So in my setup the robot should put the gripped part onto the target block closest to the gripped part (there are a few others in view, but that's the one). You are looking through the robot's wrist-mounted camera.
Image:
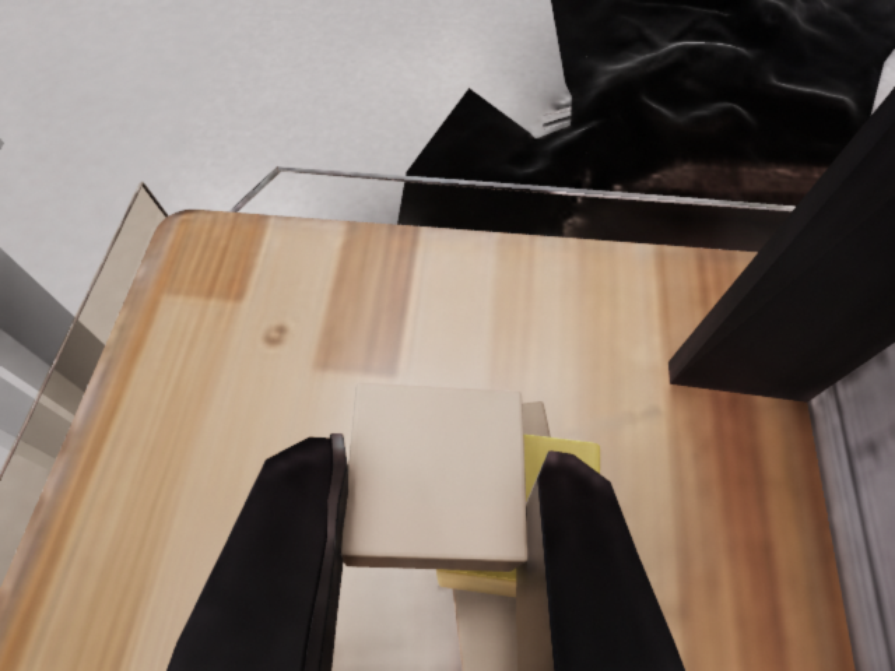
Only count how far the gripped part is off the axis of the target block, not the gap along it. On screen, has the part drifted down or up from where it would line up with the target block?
Up
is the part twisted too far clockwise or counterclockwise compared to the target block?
counterclockwise
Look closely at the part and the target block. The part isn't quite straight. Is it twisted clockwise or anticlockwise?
anticlockwise
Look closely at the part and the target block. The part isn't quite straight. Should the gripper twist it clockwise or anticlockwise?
clockwise
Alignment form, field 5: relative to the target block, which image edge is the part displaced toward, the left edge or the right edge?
Left edge
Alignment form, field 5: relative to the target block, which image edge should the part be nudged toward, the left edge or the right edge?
Right edge
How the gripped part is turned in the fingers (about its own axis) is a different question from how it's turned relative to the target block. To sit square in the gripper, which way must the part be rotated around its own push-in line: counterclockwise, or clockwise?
It must be rotated clockwise, by 1.5 degrees.
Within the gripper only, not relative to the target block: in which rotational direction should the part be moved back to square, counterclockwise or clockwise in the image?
Clockwise
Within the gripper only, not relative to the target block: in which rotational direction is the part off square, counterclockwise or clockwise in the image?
Counterclockwise
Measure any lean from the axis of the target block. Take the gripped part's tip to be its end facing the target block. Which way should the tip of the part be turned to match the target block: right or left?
Right
